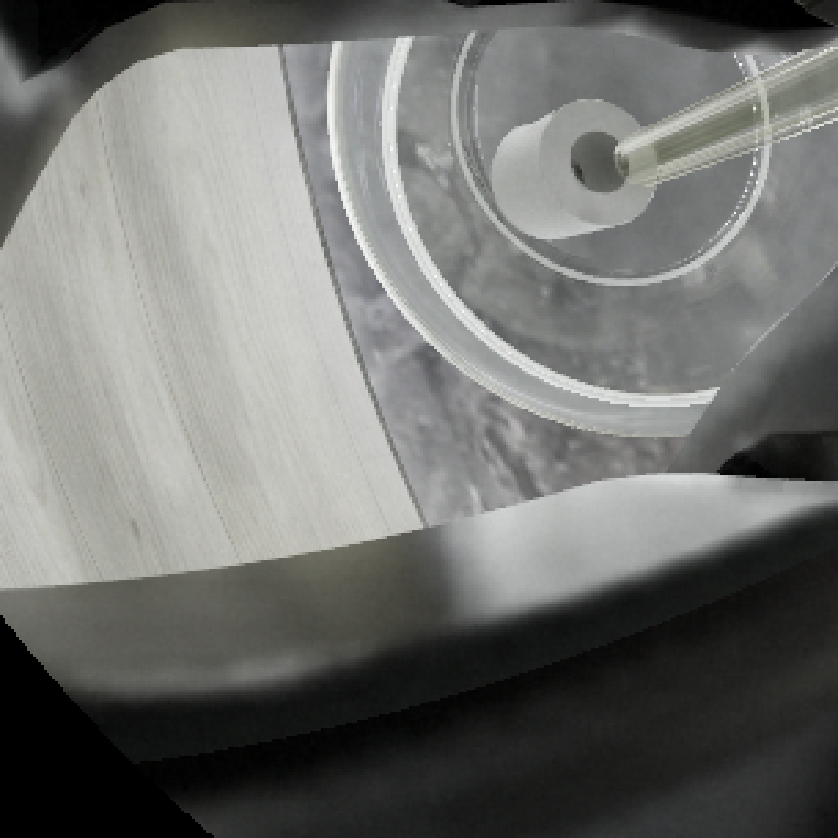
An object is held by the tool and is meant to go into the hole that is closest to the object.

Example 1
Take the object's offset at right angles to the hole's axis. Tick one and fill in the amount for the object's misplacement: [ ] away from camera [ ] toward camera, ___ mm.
Away from camera, 7.4 mm
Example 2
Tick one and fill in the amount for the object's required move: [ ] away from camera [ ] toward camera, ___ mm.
Toward camera, 7.4 mm
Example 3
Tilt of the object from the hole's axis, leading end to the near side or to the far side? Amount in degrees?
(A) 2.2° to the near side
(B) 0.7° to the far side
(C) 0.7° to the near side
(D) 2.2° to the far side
D
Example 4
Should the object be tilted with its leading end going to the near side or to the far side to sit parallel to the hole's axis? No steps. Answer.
Near side
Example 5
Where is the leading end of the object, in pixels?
x=638, y=161
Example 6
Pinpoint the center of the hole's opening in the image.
x=600, y=162
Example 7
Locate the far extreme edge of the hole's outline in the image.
x=626, y=152
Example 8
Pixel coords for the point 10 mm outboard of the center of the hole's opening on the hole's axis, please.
x=617, y=155
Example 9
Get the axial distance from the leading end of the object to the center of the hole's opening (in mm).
1.2 mm
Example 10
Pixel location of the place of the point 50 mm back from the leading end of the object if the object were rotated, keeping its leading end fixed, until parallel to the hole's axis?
x=752, y=118
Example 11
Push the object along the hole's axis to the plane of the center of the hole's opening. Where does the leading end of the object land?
x=636, y=161
